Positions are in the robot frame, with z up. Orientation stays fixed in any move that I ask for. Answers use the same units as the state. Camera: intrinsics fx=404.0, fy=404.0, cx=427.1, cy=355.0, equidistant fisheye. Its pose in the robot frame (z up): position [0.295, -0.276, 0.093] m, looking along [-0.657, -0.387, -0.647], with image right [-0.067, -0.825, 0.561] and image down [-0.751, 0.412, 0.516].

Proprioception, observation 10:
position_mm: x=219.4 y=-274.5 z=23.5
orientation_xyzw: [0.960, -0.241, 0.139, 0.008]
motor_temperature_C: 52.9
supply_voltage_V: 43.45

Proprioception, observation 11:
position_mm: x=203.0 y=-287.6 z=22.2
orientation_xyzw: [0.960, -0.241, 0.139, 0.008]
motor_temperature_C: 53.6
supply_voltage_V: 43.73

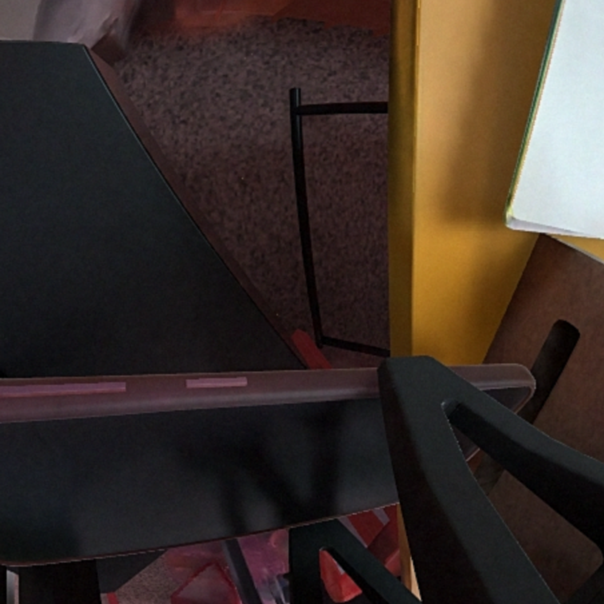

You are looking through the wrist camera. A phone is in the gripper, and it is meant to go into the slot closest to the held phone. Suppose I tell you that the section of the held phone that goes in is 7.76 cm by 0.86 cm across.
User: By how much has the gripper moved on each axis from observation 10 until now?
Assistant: x=-16.4 y=-13.1 z=-1.3

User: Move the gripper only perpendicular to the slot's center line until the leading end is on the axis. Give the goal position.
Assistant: x=211.8 y=-292.2 z=25.6

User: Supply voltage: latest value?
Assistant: 43.73 V
